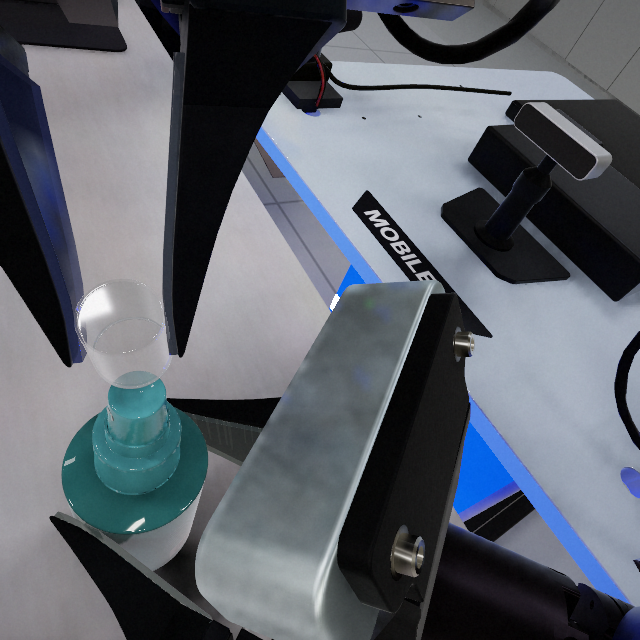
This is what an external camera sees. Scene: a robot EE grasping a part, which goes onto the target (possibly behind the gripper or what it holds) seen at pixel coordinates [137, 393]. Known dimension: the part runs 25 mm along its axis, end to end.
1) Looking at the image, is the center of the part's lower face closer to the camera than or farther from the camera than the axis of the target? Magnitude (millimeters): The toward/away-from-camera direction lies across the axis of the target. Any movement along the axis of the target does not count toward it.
Farther, 11 mm
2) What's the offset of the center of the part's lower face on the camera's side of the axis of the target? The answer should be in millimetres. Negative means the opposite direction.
-11
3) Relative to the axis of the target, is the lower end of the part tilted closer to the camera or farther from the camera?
Farther
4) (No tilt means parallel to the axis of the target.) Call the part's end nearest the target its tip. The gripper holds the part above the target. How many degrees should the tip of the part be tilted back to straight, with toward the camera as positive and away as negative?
+14.2°
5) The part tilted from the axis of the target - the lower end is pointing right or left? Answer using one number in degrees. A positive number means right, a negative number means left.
6.0
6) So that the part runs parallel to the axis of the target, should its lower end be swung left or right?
Left
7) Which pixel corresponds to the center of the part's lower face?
(133, 352)
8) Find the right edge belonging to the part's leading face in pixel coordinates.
(173, 349)
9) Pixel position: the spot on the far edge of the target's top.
(137, 369)
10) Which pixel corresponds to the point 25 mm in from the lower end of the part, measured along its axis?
(120, 315)
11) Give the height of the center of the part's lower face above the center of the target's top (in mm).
3 mm
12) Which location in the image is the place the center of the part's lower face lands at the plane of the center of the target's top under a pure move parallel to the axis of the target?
(133, 358)
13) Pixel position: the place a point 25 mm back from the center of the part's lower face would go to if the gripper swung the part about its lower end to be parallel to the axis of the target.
(133, 292)
